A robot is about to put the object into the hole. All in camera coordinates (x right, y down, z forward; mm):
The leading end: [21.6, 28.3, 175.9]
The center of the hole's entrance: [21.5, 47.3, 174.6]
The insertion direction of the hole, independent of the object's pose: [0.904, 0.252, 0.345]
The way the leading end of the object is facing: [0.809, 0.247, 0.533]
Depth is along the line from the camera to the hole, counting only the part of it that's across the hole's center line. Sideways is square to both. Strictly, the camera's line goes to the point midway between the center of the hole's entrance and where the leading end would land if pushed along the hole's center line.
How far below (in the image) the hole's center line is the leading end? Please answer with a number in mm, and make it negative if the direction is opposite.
-18.5

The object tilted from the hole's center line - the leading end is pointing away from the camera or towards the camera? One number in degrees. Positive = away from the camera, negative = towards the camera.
12

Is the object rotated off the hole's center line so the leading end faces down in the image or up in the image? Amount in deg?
up, 1°
